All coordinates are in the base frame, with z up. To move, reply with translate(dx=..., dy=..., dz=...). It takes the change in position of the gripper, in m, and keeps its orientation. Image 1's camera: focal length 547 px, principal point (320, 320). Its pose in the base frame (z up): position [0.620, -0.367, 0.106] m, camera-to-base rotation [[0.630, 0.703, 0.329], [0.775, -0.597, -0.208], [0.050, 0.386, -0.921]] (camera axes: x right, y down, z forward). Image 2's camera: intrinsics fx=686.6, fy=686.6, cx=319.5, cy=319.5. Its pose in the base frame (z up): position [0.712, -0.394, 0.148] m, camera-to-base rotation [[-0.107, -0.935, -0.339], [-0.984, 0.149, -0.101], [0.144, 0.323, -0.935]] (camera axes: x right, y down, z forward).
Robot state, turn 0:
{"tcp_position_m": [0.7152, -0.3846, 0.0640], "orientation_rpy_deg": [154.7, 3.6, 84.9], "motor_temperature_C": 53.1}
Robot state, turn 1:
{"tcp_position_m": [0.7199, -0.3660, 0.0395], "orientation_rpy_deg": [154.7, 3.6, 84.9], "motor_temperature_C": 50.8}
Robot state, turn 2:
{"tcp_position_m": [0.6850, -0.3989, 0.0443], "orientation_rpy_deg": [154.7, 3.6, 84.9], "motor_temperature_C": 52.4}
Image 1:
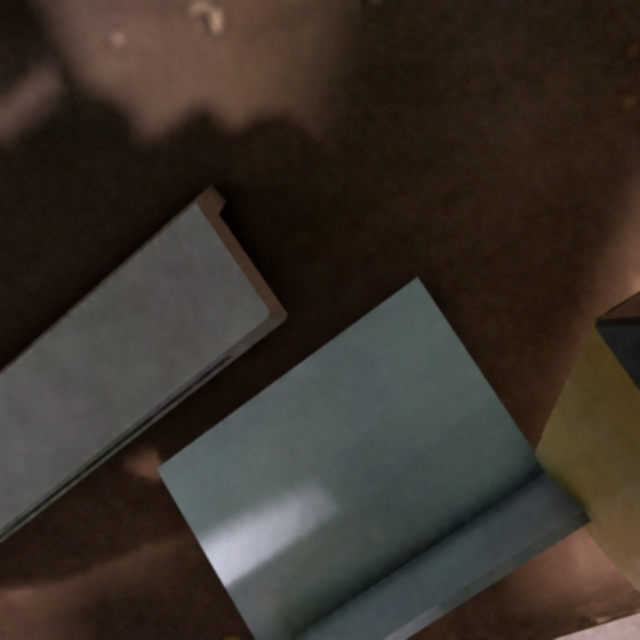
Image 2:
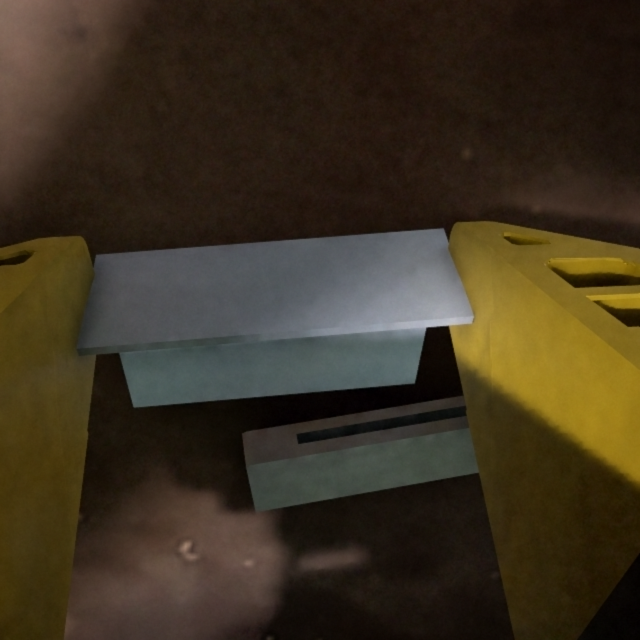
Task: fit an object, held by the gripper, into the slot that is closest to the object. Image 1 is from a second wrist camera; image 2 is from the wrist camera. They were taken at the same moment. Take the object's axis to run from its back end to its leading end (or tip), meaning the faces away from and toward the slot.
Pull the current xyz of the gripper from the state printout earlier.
[0.6850, -0.3989, 0.0443]
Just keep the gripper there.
translate(dx=0.0000, dy=0.0000, dz=0.0000)
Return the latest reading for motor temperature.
52.4 C
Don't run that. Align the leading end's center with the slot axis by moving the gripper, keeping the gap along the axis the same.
translate(dx=-0.0040, dy=-0.0316, dz=0.0064)
